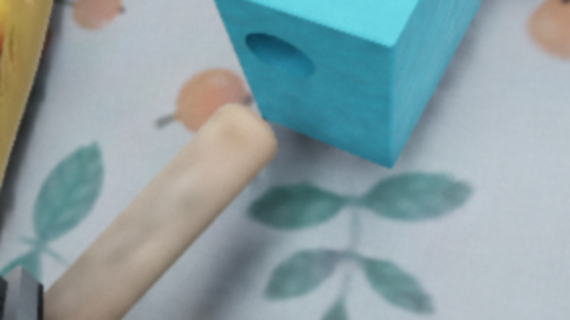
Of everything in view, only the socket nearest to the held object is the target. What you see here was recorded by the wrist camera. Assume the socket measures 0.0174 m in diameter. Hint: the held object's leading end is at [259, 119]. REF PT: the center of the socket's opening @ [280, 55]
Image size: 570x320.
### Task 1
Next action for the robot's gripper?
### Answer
Tilt the held object's back end 14 degrees to the right, pivoting on its leading end. Shift the held object 2.9 mm to the left and 4.4 mm further from the camera. Then slide it straight in.

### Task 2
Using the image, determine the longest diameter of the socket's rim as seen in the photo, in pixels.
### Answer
78

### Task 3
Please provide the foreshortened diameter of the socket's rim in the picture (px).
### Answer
29

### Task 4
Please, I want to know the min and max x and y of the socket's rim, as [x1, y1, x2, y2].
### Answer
[245, 32, 315, 77]

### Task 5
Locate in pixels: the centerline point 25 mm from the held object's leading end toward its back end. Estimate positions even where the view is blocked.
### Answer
[180, 202]

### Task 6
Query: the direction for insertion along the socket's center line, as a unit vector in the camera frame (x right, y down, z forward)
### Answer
[0.49, -0.87, 0.06]

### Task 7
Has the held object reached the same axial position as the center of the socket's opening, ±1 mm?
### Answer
no

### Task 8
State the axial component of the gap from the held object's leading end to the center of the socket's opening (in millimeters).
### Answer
16.2

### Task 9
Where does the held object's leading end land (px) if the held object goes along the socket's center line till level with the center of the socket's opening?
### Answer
[295, 54]
